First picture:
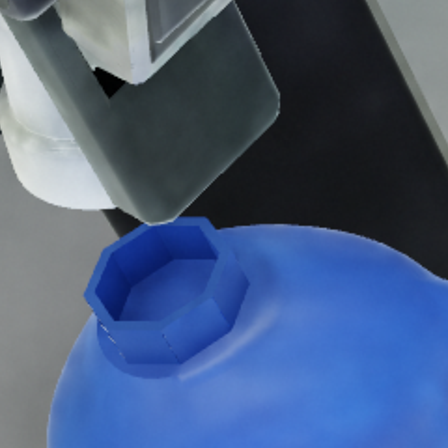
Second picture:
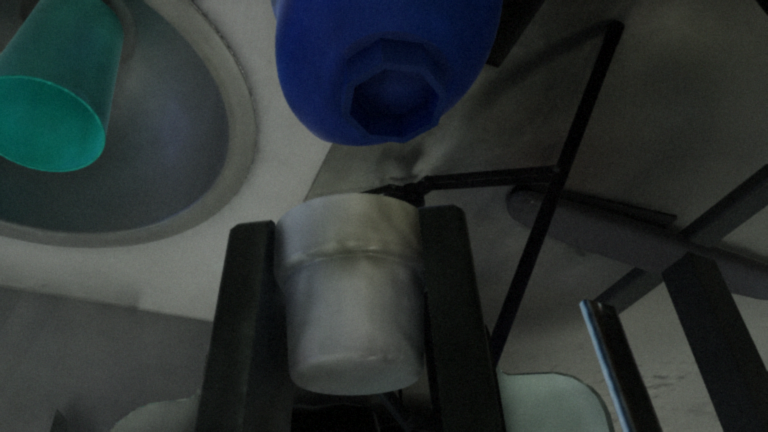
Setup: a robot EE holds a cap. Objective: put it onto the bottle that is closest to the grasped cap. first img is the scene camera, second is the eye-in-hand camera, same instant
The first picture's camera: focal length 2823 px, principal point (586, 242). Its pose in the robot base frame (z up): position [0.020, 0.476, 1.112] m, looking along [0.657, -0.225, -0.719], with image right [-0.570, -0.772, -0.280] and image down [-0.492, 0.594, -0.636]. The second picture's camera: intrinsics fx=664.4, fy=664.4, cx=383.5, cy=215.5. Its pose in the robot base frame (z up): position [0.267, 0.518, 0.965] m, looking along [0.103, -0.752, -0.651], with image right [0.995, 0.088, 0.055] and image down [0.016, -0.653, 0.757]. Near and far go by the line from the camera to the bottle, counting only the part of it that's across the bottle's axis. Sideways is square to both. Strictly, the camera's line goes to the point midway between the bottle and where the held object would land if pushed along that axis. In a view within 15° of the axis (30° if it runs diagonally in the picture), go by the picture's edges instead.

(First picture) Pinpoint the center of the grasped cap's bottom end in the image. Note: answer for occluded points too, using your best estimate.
(118, 142)

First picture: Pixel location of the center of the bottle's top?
(156, 272)

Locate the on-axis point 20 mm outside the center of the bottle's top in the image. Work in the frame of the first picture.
(91, 167)

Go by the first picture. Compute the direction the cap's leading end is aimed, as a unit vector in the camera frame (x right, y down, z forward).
[0.12, 0.75, 0.65]

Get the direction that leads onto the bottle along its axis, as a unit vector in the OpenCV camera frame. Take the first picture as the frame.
[0.28, 0.64, 0.72]

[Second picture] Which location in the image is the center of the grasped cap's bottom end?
(353, 231)

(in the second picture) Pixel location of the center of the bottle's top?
(394, 105)

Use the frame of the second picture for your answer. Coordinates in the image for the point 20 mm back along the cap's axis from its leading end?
(356, 355)

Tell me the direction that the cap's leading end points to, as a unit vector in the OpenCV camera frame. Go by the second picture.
[-0.04, -0.87, 0.48]

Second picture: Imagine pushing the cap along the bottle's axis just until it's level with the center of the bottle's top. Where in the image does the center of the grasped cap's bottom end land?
(349, 117)

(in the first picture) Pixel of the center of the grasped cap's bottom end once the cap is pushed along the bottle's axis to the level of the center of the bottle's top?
(207, 289)

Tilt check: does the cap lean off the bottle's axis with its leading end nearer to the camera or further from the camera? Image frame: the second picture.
Nearer

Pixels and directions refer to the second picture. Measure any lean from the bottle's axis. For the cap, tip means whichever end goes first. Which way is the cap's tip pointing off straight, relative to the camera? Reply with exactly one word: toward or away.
toward

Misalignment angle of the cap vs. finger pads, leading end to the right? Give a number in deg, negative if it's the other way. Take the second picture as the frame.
1

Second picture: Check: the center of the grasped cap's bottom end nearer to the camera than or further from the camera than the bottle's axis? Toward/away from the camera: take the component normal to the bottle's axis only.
Further

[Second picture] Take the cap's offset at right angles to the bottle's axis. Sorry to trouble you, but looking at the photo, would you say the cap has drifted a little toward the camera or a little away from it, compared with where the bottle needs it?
away
